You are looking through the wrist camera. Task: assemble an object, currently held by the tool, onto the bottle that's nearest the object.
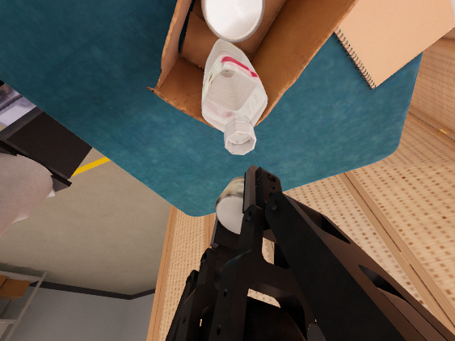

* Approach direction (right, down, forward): [-0.11, -0.66, 0.74]
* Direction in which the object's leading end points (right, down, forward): [0.35, -0.34, 0.87]
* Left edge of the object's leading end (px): (226, 195)
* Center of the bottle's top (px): (240, 143)

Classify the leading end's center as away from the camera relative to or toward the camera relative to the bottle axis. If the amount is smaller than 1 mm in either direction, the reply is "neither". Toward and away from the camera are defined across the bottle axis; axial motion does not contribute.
Away

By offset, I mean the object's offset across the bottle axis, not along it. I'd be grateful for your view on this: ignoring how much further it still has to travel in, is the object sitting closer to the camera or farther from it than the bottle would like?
farther
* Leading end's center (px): (247, 196)
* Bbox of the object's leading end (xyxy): [226, 176, 269, 215]

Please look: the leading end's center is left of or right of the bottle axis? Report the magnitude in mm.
2.4 mm left

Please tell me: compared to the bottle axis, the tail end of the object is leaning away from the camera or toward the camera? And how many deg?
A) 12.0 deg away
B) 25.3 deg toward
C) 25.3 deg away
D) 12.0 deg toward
B

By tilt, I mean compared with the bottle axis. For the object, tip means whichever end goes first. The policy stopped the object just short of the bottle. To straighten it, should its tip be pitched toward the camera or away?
Its tip should be pitched toward the camera.
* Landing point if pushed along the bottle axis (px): (240, 158)

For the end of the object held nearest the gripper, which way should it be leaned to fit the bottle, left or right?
right

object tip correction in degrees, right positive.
-23.2
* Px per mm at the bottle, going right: 1.2
